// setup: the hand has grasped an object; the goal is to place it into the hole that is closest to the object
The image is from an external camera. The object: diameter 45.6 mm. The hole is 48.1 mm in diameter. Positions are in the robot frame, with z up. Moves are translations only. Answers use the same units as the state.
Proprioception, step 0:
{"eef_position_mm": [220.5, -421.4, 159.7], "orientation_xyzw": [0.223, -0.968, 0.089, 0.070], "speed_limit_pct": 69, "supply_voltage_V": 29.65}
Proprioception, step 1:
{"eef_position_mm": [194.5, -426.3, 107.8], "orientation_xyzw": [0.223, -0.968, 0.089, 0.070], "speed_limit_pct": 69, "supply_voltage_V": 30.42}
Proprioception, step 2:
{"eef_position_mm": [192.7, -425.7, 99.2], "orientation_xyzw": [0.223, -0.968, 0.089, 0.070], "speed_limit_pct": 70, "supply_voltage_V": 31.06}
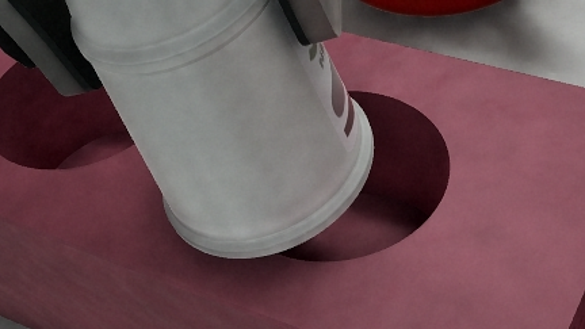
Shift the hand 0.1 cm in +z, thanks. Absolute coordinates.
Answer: [192.7, -425.7, 100.2]

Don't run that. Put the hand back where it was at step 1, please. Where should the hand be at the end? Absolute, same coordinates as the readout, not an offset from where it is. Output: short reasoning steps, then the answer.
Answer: Now at [192.7, -425.7, 99.2]
Move by [1.8, -0.6, 8.6]
x: 192.7 + 1.8 = 194.5
y: -425.7 - 0.6 = -426.3
z: 99.2 + 8.6 = 107.8
Final answer: [194.5, -426.3, 107.8]

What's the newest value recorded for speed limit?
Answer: 70%
